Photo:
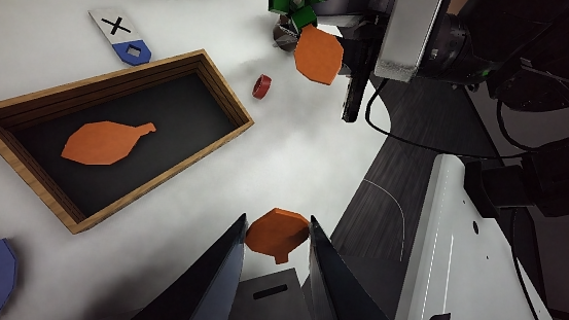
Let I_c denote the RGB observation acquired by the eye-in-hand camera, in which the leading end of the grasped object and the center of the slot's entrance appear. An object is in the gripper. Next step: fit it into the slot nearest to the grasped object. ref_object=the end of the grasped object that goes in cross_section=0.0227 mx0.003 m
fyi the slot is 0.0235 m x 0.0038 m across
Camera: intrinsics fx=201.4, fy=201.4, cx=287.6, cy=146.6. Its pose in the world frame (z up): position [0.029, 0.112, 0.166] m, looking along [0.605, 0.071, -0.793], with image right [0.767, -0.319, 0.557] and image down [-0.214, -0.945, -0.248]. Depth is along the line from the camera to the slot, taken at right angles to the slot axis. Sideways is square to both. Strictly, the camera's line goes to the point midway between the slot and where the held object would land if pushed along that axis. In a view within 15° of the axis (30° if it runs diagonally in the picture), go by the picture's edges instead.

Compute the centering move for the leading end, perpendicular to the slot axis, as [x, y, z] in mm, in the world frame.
[-4.9, -2.9, 2.5]
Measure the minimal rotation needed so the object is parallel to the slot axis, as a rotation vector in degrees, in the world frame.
[3, 12, -10]
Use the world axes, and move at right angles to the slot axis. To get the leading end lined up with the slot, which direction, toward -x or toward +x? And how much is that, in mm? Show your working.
Move to the right ≈ 0.7 mm, along [0.51, -0.65, 0.56]
Move further from the camera ≈ -6.2 mm, along [0.86, 0.39, -0.33]
x: 0.7 × 0.51 + -6.2 × 0.86 = -5.0 mm
=> 5.0 mm -x
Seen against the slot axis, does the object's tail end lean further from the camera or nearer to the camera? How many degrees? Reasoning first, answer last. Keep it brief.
Leading end at (281, 261)
50 mm back along its center line: (276, 219)
If it were straight, that would be at (302, 209)
The difference has a component of 17.5 px nearer to the camera
At about 1.77 px/mm, that's 17.5 / 1.77 = 9.9 mm
Its tail end leans asin(9.9 / 50) = 11° that way, so its leading end points further from the camera
=> 11 degrees nearer
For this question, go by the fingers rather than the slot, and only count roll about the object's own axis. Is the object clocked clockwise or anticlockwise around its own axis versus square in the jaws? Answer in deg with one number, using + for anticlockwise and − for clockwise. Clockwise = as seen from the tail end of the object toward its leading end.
12
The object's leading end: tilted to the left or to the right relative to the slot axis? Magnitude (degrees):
10 degrees right
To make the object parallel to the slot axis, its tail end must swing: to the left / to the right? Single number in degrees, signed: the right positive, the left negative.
10
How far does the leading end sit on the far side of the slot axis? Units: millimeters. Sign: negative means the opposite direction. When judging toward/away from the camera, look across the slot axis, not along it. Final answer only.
6.2
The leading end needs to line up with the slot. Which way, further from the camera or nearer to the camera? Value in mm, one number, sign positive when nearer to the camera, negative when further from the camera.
6.2
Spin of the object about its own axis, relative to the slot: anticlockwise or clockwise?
clockwise
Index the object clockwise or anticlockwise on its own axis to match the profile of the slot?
anticlockwise
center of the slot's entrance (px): (270, 291)
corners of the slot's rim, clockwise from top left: (252, 293), (286, 283), (288, 289), (253, 300)
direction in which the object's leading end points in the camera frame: [0.03, 0.75, 0.66]
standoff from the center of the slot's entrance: 29.1 mm
